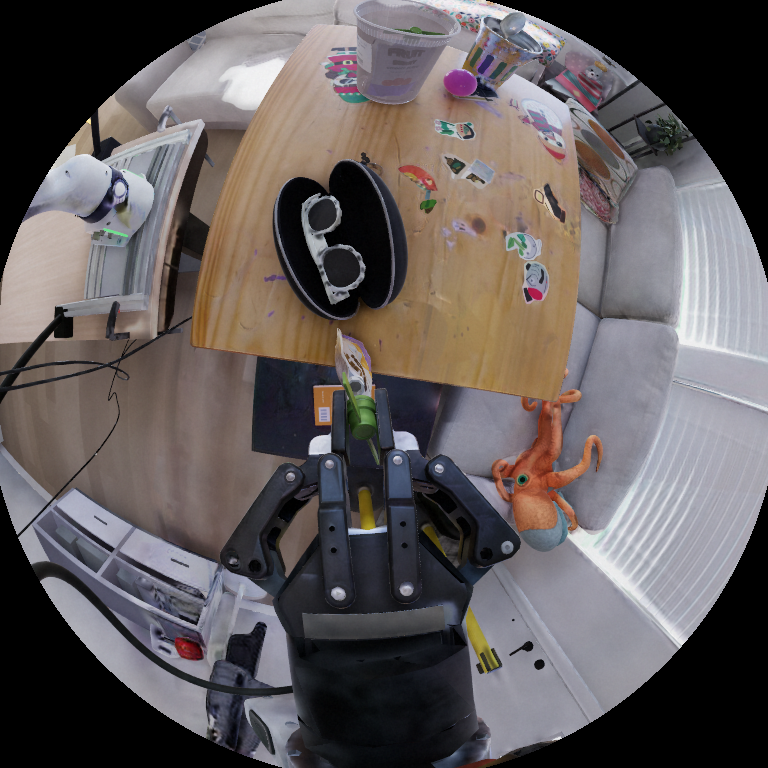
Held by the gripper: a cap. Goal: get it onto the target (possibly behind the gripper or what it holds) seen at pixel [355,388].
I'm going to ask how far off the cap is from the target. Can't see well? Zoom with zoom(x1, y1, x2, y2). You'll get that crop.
zoom(310, 340, 410, 440)
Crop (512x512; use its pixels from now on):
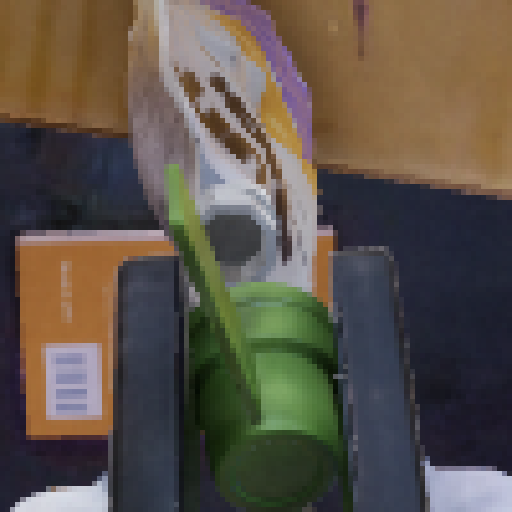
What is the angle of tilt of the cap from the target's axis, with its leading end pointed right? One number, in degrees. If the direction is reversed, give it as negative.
-2
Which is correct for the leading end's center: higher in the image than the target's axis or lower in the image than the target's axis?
Lower
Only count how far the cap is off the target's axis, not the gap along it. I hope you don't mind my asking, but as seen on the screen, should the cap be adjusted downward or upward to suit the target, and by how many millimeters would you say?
Upward, 4.6 mm
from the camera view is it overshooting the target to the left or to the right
to the right
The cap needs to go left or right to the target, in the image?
Left
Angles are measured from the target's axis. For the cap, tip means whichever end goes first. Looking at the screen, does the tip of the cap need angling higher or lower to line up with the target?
Lower
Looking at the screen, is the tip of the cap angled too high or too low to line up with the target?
Too high
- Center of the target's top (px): (231, 248)
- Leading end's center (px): (256, 342)
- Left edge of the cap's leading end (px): (174, 347)
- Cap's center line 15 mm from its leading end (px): (273, 439)
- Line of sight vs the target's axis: 13 deg
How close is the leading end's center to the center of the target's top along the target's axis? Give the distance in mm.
Unclear from nearly end-on: about 24 to 43 mm. A look from the side would help.
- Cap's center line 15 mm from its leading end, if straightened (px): (267, 385)
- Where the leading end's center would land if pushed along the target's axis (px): (242, 282)
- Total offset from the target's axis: 4.7 mm
